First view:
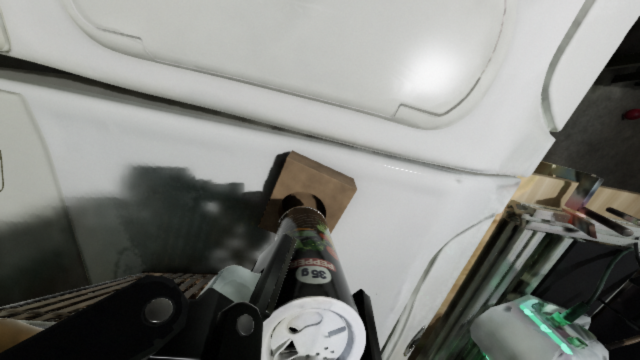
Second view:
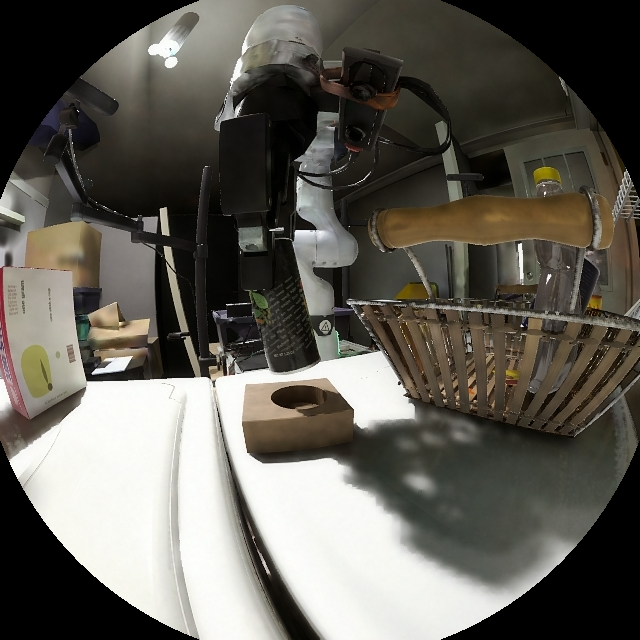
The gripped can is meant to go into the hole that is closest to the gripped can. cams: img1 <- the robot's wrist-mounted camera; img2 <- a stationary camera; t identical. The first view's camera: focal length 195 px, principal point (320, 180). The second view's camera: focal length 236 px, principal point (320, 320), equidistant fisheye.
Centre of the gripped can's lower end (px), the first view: (302, 229)
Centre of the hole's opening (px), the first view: (302, 213)
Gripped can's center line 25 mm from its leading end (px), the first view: (303, 245)
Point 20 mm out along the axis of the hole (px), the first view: (299, 226)
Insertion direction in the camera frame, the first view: [0.03, -0.37, 0.93]
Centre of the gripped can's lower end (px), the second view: (295, 365)
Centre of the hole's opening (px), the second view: (299, 395)
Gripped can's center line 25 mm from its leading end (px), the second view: (286, 333)
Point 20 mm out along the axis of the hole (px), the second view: (298, 372)
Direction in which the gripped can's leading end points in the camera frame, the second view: [0.23, 0.97, 0.11]
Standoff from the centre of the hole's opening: 25 mm
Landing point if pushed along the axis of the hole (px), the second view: (296, 394)
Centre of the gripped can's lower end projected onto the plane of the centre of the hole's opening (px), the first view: (305, 213)
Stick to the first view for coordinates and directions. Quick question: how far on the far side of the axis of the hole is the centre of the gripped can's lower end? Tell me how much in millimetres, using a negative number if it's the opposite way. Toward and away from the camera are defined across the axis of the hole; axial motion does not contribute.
-1
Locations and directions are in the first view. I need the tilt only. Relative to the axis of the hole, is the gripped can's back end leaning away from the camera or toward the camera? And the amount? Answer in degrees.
Toward, 11.3°
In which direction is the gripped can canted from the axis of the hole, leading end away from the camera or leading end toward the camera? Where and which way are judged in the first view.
Away
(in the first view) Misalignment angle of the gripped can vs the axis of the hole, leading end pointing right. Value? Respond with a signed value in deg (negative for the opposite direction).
-6.3
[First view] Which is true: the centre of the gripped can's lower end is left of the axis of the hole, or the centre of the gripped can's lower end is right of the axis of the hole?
Right
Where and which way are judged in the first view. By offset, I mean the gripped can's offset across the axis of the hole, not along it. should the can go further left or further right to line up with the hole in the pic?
further left
